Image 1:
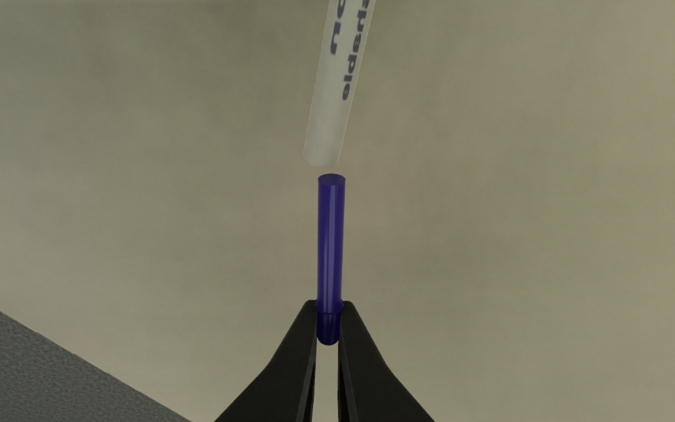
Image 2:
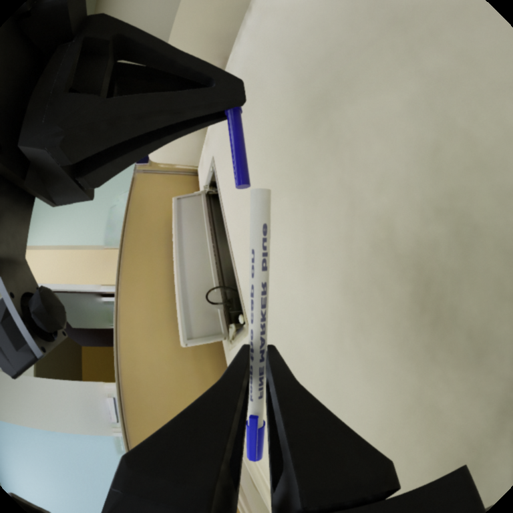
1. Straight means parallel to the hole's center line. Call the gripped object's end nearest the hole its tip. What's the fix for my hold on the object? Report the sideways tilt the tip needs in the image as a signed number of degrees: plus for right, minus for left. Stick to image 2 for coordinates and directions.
-9°
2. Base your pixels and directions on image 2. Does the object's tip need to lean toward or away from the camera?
It needs to lean away from the camera.
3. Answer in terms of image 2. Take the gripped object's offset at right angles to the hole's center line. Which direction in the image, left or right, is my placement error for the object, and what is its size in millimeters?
Left, 7.0 mm
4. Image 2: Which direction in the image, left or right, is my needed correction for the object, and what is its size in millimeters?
Right, 7.0 mm
